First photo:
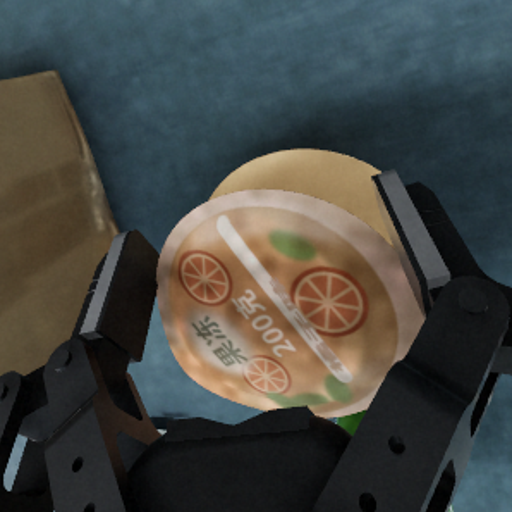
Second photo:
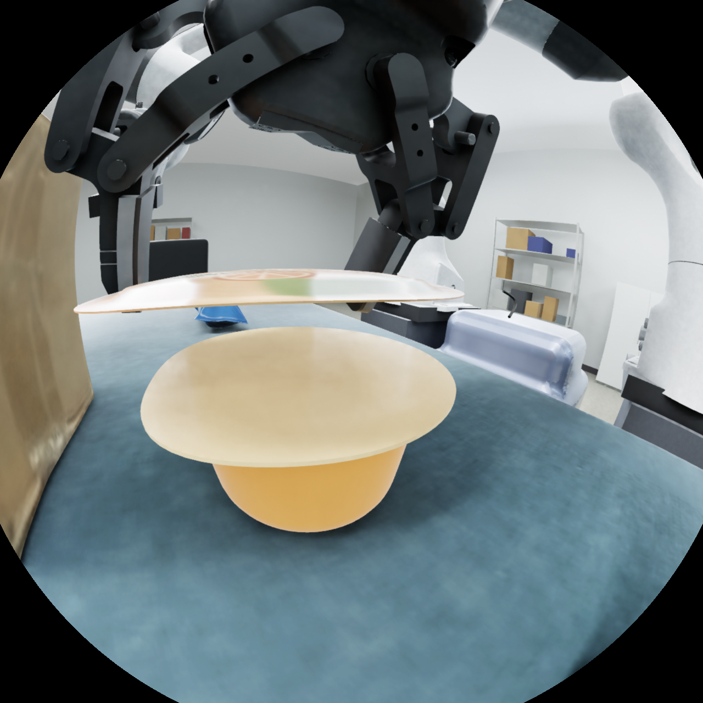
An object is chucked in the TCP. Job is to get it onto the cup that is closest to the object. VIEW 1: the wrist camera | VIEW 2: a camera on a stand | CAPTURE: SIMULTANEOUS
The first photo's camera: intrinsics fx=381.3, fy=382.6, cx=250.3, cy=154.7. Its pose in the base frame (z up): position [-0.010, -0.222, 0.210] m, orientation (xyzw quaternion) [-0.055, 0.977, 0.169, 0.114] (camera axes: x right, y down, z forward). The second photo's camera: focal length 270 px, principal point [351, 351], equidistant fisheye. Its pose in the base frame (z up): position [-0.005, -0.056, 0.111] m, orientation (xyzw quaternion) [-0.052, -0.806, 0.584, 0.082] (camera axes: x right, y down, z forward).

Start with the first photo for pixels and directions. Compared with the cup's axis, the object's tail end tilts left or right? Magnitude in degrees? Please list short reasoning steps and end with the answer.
Leading end at [272, 318]
10 mm back along its center line: [265, 340]
If it were straight, that would be at [266, 340]
The difference has a component of 0.8 px left
At about 3.2 px/mm, that's 0.8 / 3.2 = 0.2 mm
Its tail end leans asin(0.2 / 10) = 1° that way, so its leading end points right
So: 1 degree left
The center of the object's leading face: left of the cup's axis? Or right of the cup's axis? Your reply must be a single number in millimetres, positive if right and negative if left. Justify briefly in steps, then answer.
Leading end at [272, 318], cup at [303, 266]
Gap along the axis ≈ 24.7 mm
Pushed straight on, it lands at [284, 274]
Its miss has a component of 16.9 px left
Scale that way ≈ 2.57 px/mm
Offset = 16.9 / 2.57 = 6.6 mm
So: -6.6
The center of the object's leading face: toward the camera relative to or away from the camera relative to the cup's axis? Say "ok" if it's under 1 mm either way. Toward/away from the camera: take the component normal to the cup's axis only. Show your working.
The first photo: leading end at [272, 318], cup at [303, 266]
The second photo: leading end at [275, 280], cup at [300, 362]
Let g be the gap along the axis, d the offset away from the first photo's camera, and s the offset to the right in the first photo
s ≈ -6.6 mm
In the first photo it looks 19.0 mm out along the axis: 0.58 g + 0.82 d + 0.03 s = 19.0
In the second photo it looks 21.1 mm out along the axis: 0.94 g - 0.35 d - 0.03 s = 21.1
Solving: g = 24.5 mm, d = 6.1 mm
So: Away
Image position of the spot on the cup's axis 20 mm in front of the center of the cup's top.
[296, 300]
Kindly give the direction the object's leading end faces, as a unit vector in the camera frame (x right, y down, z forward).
[0.27, -0.31, 0.91]
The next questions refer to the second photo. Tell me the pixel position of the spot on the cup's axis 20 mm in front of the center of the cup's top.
[301, 296]
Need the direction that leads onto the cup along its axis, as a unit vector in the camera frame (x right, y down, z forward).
[-0.07, 0.95, 0.31]
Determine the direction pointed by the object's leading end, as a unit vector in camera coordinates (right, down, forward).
[-0.05, 0.95, 0.31]
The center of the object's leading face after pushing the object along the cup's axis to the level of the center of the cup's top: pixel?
[275, 369]
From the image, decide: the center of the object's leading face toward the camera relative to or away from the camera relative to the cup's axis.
Toward
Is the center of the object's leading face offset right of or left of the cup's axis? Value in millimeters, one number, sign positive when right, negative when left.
-7.3
